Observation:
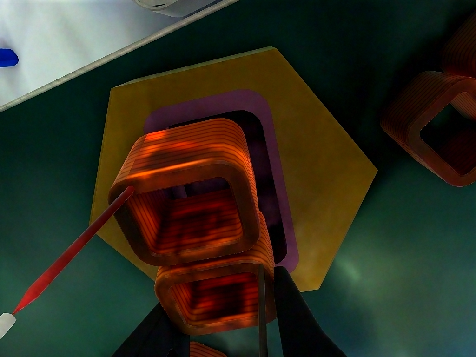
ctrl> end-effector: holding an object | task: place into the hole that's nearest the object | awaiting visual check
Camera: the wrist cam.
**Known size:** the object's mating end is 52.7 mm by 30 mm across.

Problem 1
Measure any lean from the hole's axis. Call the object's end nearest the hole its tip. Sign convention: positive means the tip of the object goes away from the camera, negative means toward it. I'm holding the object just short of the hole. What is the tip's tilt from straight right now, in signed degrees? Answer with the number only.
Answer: -9

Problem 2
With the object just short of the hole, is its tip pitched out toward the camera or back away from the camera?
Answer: Out toward the camera

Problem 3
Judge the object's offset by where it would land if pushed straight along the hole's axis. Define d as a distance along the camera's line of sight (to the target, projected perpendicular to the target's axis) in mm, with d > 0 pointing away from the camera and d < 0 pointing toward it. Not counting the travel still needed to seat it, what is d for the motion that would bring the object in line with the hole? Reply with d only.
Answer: 0.8

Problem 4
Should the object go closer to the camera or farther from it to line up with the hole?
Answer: Farther

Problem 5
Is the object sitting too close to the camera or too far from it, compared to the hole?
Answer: Too close

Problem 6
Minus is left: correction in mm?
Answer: 4.8 mm

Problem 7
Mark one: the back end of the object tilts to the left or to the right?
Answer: right

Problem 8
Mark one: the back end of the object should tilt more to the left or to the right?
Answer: left

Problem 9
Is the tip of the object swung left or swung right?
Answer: It's swung left.
